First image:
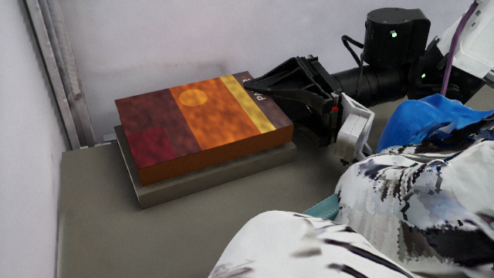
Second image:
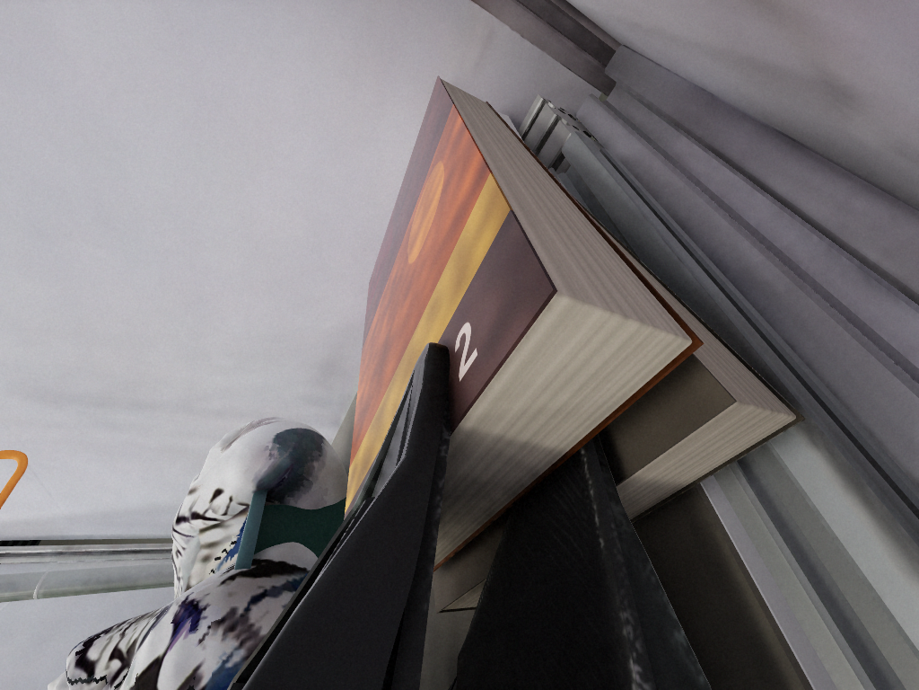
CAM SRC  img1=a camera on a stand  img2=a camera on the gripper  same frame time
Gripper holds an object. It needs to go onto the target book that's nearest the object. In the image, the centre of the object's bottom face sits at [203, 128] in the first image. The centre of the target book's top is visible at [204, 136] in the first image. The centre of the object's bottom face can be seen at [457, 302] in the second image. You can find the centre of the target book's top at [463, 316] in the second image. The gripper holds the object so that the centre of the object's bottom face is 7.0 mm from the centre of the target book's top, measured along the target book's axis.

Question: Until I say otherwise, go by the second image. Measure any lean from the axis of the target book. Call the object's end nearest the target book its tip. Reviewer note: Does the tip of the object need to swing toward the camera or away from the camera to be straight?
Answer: The tip needs to swing 3° away from the camera.
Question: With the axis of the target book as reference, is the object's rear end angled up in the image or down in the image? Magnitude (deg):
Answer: 0°
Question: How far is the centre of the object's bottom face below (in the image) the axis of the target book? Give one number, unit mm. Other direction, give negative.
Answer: -5.6
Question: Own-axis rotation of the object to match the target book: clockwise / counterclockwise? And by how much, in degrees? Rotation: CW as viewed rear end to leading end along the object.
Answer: counterclockwise, 1°
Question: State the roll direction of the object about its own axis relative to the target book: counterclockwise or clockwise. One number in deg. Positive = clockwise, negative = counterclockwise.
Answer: 1
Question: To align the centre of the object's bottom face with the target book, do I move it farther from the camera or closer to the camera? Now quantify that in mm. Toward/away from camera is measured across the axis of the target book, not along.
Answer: farther, 5.2 mm
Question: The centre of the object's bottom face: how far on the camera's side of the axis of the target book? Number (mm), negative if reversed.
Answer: 5.2
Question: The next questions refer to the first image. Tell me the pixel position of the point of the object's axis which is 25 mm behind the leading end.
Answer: [202, 113]
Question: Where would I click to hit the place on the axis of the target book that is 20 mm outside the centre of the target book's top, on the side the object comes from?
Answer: [204, 124]
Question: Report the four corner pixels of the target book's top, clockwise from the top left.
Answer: [112, 126], [251, 95], [298, 147], [138, 196]
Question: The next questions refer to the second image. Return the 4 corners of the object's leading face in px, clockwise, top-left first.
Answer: [487, 101], [703, 342], [414, 590], [406, 294]
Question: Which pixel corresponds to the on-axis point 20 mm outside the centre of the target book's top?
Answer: [423, 305]
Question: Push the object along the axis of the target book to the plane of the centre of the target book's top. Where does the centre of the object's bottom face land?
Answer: [471, 306]
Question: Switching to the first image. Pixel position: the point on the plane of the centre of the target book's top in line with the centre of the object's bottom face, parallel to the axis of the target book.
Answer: [203, 133]
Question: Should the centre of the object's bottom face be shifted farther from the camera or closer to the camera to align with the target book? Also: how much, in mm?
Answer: closer, 7.5 mm
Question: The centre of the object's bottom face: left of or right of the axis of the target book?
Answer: left
